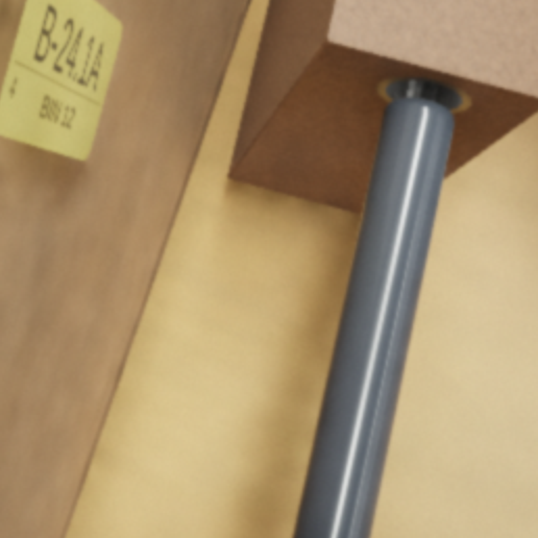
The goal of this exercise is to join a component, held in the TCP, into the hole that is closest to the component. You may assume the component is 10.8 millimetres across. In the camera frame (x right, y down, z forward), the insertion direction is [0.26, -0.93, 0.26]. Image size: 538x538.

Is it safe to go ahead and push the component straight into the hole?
Yes. It's lined up and straight, so slide it straight in.
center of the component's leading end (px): [421, 106]
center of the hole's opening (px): [423, 95]
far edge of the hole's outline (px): [420, 109]
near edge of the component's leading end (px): [423, 95]
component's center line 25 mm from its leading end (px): [389, 257]
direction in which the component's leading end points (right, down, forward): [0.26, -0.94, 0.23]
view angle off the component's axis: 70°
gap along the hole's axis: 2 mm
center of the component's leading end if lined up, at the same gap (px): [421, 106]
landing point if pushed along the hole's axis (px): [423, 95]
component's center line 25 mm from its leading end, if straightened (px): [391, 256]
